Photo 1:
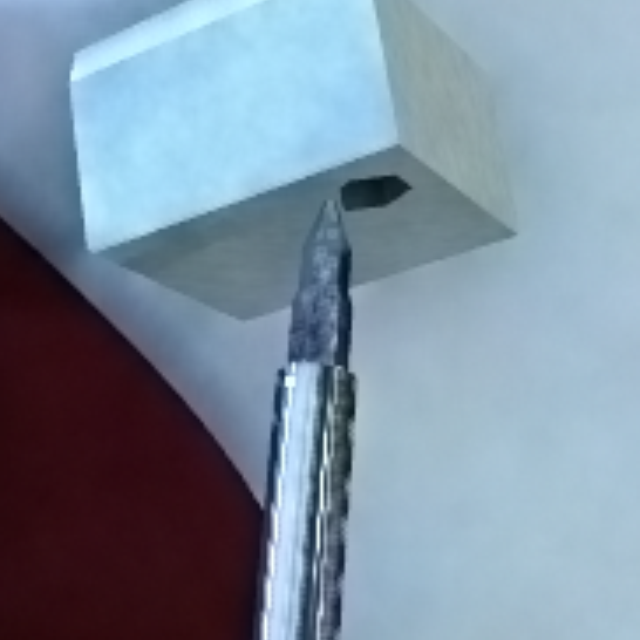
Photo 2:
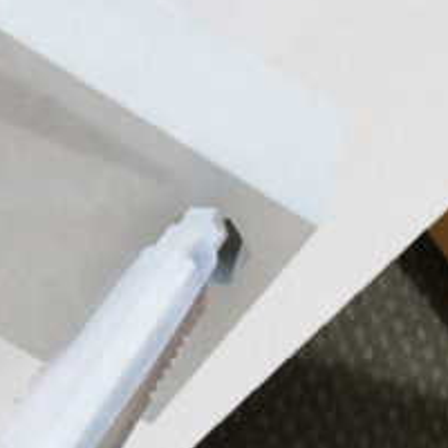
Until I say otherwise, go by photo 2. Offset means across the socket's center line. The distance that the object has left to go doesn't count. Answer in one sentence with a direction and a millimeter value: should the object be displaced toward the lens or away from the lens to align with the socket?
It should be displaced 6.8 mm away from the lens.

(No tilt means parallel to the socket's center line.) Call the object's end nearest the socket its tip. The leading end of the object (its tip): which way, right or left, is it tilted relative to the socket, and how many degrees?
Right, 6°

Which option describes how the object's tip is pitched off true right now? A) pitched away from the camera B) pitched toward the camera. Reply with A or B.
A

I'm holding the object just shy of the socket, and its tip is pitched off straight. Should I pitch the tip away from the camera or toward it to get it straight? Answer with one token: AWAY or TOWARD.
TOWARD

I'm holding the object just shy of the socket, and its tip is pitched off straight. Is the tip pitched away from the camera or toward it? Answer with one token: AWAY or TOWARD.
AWAY
